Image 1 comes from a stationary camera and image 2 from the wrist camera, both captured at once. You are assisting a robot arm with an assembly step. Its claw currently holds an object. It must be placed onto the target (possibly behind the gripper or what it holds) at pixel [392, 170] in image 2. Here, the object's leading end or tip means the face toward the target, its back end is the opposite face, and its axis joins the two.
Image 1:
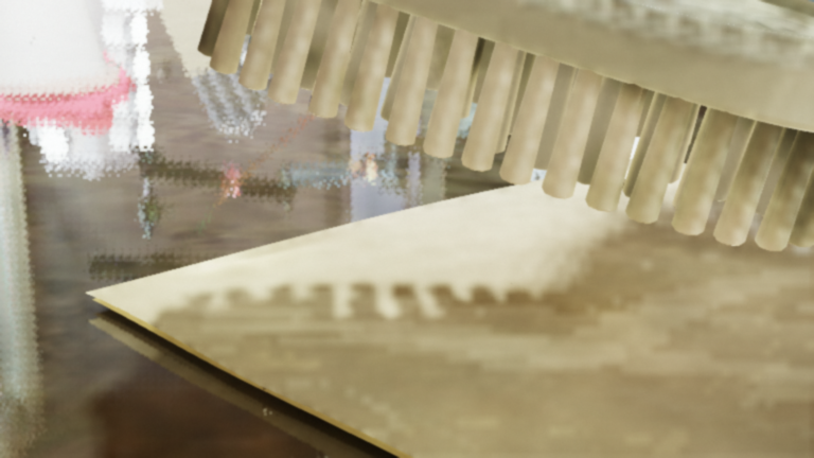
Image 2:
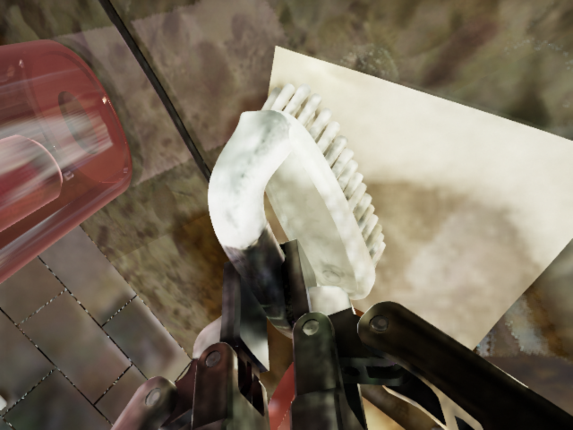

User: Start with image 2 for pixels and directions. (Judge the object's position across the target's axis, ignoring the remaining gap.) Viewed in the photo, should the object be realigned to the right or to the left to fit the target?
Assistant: Right

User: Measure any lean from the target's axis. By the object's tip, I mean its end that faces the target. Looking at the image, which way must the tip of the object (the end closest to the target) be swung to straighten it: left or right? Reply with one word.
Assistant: left

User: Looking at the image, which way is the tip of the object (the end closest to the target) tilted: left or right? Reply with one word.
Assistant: right

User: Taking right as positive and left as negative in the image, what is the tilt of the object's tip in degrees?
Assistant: 5°

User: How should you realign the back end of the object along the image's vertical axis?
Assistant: Tilt it up

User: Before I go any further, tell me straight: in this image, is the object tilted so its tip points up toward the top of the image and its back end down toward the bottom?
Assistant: Yes

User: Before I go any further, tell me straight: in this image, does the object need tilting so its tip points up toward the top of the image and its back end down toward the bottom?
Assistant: No
